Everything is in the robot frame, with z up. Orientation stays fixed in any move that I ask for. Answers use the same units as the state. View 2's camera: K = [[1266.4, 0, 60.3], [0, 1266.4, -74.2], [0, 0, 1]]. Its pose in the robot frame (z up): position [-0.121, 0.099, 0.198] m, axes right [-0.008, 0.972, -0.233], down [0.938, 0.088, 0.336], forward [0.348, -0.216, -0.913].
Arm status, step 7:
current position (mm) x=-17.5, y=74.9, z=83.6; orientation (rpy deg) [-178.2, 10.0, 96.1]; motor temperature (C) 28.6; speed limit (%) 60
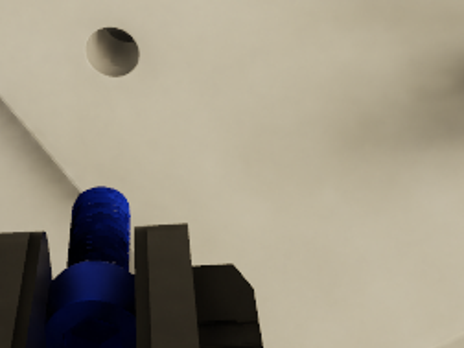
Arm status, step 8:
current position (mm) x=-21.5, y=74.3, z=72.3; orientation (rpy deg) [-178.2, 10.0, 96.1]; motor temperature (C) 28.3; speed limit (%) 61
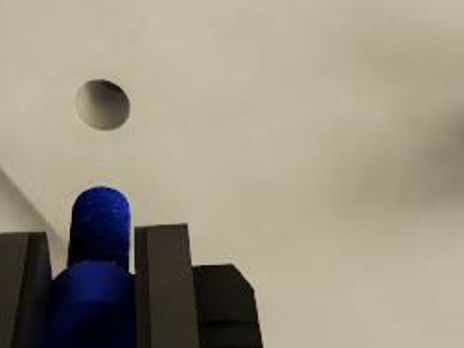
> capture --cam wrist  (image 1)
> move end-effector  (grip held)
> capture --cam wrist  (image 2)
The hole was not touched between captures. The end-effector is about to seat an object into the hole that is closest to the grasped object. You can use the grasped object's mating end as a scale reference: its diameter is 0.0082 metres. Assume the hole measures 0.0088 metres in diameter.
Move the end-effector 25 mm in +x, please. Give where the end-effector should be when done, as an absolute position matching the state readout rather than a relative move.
x=3.5, y=74.3, z=72.3

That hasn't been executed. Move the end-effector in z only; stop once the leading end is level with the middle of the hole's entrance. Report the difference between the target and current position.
x=0.0, y=0.0, z=-26.9
